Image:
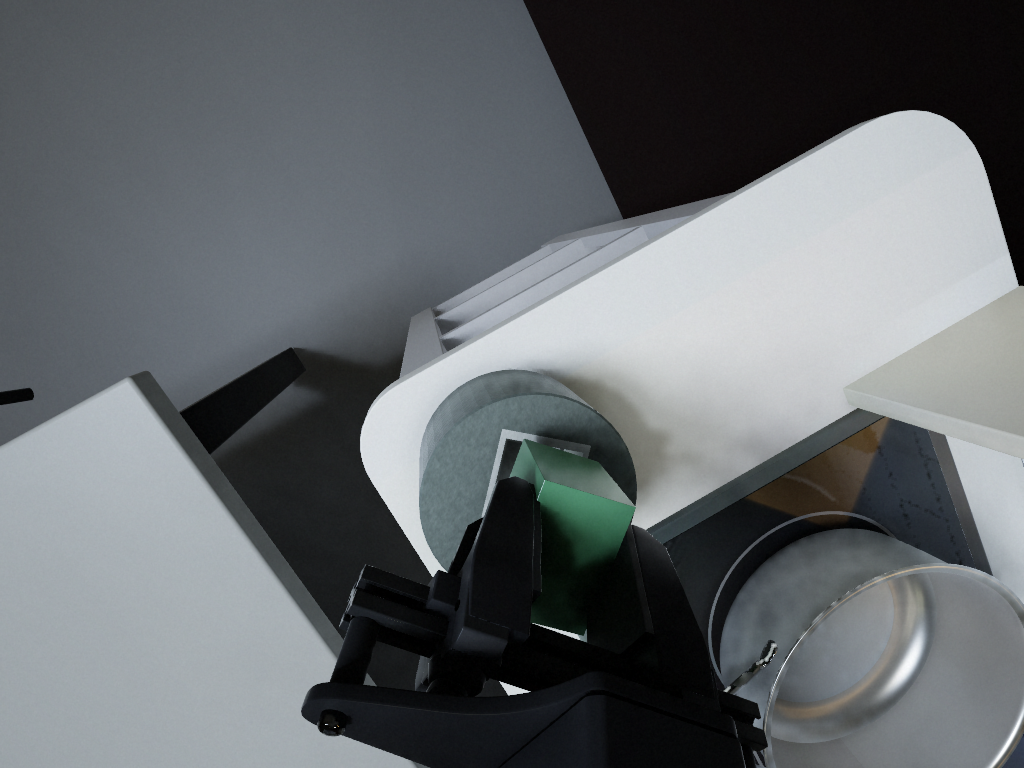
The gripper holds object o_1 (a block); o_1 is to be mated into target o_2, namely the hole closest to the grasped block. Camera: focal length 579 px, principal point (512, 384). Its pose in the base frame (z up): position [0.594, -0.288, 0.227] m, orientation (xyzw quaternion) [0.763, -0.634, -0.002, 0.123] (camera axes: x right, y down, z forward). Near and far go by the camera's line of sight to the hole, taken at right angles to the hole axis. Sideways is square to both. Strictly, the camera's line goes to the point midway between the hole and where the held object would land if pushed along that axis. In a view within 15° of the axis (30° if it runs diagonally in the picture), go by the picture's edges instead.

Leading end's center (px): (540, 504)
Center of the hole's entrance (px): (531, 501)
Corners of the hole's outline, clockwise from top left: (506, 438), (583, 452), (555, 560), (479, 549)
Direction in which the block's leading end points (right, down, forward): [-0.12, -0.20, 0.97]
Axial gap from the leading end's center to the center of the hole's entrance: 10.2 mm
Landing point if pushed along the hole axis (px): (534, 493)
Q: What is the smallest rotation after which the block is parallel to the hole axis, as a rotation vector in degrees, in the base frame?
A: [2, 1, 0]
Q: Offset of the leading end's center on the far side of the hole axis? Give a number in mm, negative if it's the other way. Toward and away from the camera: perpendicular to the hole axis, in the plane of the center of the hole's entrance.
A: -2.1
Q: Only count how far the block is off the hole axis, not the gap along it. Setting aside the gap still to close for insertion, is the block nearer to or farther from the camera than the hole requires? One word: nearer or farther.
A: nearer
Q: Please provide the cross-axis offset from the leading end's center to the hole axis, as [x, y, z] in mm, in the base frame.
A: [-3.0, 0.5, 0.0]
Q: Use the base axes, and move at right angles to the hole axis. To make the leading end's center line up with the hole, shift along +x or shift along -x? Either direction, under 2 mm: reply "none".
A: -x
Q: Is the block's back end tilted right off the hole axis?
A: No
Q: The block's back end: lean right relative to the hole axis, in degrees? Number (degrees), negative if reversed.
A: -1.6
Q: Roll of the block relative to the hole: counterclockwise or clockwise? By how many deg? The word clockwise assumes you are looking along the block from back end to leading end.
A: 6.5 degrees clockwise
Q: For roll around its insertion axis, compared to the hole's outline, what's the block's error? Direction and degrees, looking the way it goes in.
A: Clockwise 6.5°
